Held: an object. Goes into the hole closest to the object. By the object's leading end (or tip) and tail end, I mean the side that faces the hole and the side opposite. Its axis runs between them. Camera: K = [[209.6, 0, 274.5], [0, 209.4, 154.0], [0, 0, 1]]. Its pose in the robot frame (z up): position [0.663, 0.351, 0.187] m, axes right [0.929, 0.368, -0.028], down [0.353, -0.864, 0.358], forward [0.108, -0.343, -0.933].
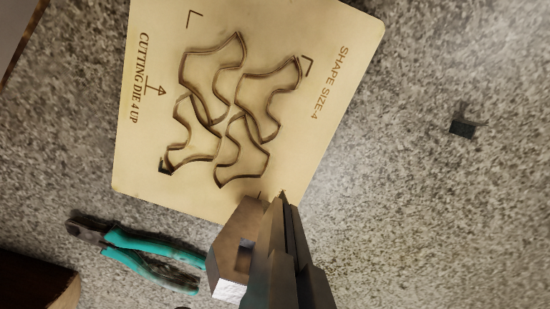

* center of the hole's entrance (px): (245, 254)
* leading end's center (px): (269, 212)
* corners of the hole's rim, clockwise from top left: (241, 237), (255, 242), (250, 275), (232, 270)
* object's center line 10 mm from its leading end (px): (278, 198)
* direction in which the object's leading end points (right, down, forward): [-0.49, 0.86, 0.15]
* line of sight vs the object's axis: 68°
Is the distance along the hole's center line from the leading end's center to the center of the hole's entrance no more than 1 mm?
no
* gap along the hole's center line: 37.1 mm
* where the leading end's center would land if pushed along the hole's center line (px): (248, 257)
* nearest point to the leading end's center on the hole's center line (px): (265, 210)
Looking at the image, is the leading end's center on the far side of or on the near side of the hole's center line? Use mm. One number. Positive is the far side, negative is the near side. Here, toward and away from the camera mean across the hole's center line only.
-0.4
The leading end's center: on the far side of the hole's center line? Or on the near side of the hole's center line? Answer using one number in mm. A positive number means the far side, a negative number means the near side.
-0.4
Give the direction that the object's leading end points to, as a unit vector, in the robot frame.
[-0.13, -0.97, 0.19]
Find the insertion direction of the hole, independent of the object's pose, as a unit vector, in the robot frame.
[0.00, -1.00, 0.00]
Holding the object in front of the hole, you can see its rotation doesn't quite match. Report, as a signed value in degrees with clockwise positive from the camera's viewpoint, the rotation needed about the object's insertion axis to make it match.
+5 degrees
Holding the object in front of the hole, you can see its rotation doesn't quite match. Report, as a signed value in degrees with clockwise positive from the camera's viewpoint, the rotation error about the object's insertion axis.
-5 degrees
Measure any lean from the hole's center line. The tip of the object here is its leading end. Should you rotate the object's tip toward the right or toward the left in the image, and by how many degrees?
Toward the right, 5°
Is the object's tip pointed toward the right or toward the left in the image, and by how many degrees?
Toward the left, 5°
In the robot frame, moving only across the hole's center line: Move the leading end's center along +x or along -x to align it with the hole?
-x
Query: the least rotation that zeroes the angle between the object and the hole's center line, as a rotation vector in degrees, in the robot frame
[11, 0, 8]
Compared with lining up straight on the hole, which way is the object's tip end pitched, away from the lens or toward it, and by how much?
Toward the lens, 12°
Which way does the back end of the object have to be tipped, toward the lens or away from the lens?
Toward the lens
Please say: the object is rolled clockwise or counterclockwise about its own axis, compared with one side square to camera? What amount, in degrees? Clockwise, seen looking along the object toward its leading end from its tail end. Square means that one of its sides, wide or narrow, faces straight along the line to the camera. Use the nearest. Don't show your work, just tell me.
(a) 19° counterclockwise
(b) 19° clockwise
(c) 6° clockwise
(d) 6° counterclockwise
a
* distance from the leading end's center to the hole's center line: 2.6 mm
